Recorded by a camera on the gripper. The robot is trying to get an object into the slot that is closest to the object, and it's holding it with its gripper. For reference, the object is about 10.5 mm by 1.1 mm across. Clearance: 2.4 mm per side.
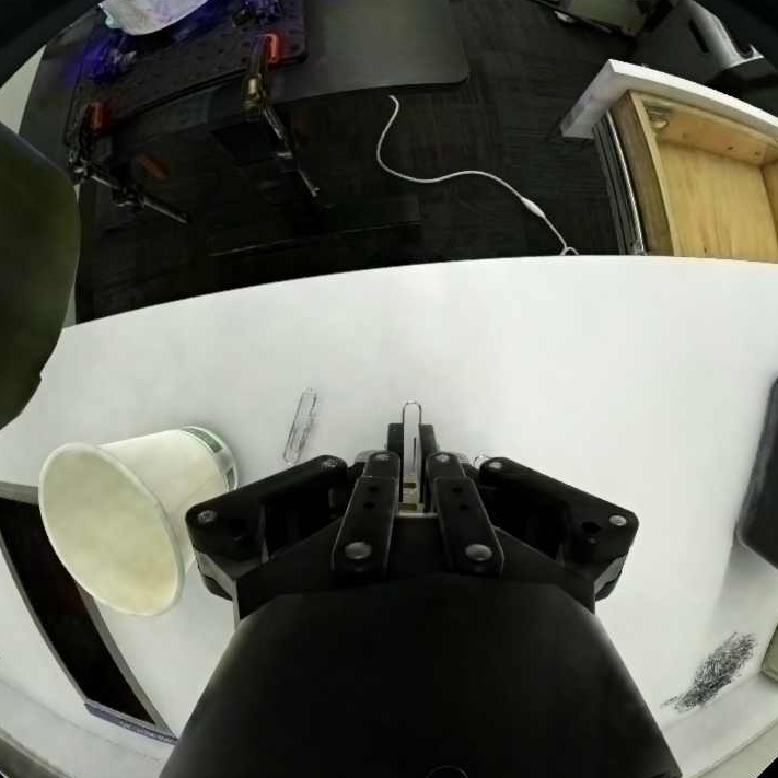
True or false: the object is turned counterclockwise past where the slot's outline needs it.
True
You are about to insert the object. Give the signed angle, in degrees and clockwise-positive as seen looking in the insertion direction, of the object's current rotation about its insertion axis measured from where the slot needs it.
-10°
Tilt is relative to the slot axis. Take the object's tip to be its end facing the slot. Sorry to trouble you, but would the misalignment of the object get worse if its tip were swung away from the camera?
No
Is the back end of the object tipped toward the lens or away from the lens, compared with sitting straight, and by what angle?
Away from the lens, 6°
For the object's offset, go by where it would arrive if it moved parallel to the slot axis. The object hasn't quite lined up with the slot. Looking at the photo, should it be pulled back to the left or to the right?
It should be pulled back to the left.
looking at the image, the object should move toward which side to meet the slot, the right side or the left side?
the left side
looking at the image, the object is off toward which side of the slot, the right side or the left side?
the right side
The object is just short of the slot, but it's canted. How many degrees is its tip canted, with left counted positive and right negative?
-4°
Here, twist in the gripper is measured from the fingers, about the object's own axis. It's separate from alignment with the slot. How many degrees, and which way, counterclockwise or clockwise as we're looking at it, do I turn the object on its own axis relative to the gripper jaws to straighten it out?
11 degrees clockwise
